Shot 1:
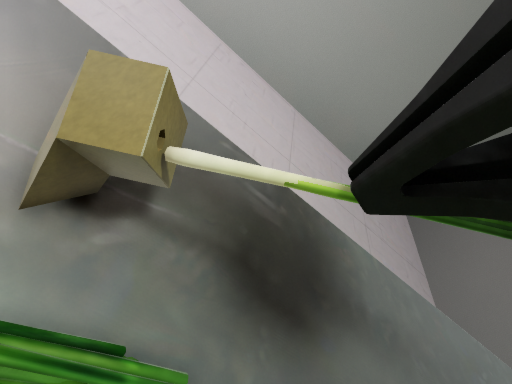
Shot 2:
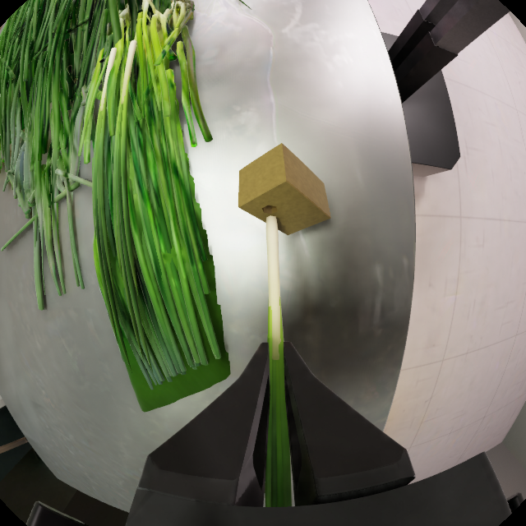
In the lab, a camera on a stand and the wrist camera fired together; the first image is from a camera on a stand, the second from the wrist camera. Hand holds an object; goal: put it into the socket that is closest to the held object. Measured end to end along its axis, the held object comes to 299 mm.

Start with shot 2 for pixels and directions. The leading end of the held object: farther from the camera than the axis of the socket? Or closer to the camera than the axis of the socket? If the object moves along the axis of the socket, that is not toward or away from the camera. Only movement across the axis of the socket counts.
farther

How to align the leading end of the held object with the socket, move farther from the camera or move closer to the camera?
closer

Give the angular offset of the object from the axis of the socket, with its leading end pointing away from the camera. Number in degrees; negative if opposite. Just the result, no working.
1

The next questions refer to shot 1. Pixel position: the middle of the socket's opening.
[161, 140]

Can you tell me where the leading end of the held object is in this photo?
[164, 152]

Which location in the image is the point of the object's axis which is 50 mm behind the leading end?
[295, 181]

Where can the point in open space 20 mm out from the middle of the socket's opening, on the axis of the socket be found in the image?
[215, 152]

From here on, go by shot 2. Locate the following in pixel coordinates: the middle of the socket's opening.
[270, 209]

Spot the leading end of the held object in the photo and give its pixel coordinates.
[271, 216]

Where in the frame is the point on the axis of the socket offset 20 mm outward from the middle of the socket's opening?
[271, 242]

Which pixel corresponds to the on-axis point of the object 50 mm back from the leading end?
[274, 304]

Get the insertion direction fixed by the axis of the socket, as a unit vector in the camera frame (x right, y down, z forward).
[-0.03, -0.93, 0.37]

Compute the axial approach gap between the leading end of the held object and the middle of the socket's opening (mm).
1.0 mm

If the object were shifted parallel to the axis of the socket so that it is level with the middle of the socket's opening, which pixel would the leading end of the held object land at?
[271, 215]

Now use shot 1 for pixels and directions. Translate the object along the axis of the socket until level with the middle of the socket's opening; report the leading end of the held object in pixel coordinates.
[161, 152]

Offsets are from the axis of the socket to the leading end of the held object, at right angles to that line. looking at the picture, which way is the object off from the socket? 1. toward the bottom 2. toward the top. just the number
1

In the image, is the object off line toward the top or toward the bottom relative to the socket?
Toward the bottom
